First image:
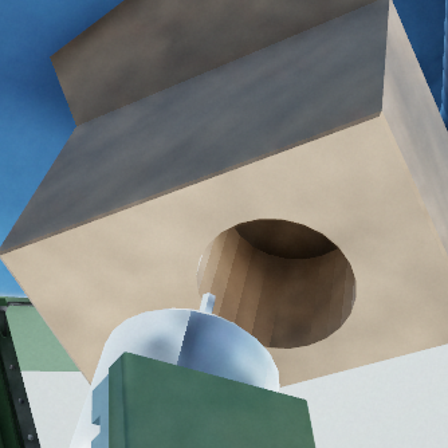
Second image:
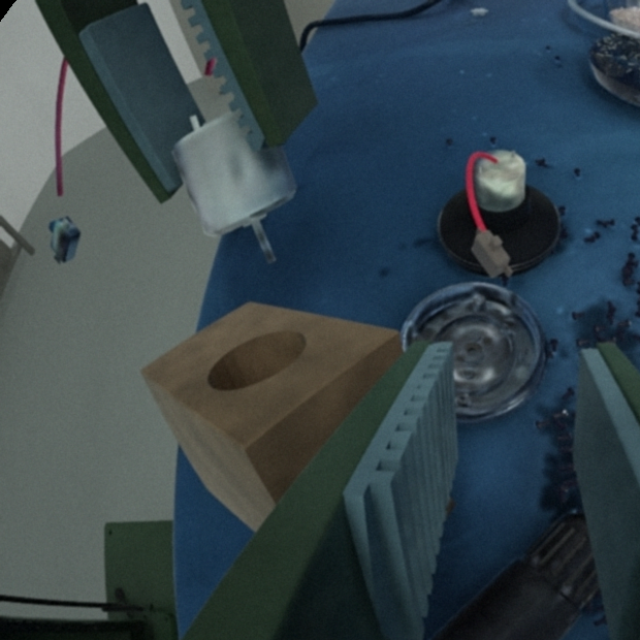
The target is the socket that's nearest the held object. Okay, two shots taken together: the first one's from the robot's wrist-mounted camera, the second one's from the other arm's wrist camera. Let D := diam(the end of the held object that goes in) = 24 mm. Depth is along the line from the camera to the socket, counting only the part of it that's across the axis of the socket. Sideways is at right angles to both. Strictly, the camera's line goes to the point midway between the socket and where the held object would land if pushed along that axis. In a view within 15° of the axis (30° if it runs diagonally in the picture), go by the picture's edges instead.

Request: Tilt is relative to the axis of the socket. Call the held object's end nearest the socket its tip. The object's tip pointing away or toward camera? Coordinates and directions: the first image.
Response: toward
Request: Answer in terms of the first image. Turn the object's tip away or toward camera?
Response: away
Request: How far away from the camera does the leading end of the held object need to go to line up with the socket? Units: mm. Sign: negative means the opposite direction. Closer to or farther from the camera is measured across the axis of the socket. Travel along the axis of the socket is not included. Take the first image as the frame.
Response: +9.5
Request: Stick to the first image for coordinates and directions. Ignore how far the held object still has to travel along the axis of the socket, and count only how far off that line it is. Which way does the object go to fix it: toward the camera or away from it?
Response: Away from the camera, 9.5 mm.
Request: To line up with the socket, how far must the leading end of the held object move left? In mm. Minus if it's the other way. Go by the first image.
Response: -9.5
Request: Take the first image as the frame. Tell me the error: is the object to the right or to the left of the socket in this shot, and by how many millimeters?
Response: To the left, 9.5 millimeters
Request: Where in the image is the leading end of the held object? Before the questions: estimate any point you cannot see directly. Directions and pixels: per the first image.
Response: [209, 297]
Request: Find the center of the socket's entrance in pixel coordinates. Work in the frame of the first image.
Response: [275, 286]
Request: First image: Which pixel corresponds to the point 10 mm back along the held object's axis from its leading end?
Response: [196, 349]
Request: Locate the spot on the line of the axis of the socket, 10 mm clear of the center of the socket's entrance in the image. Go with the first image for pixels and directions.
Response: [267, 324]
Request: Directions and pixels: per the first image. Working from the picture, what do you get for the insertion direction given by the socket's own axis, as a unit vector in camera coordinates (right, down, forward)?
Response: [0.18, -0.55, 0.82]
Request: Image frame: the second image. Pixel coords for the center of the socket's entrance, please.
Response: [255, 358]
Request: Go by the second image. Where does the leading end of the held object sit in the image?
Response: [272, 261]
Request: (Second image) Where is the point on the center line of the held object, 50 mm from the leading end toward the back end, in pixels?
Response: [202, 70]
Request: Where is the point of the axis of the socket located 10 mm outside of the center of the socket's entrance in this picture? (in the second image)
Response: [242, 320]
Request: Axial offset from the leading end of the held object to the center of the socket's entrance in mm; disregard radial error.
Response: 19.0 mm
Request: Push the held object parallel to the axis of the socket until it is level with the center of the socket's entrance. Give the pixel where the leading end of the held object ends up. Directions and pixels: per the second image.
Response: [293, 330]
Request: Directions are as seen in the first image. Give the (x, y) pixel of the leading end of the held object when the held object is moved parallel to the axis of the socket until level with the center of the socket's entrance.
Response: [230, 226]
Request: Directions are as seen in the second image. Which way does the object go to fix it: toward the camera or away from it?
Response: Toward the camera, 7.4 mm.
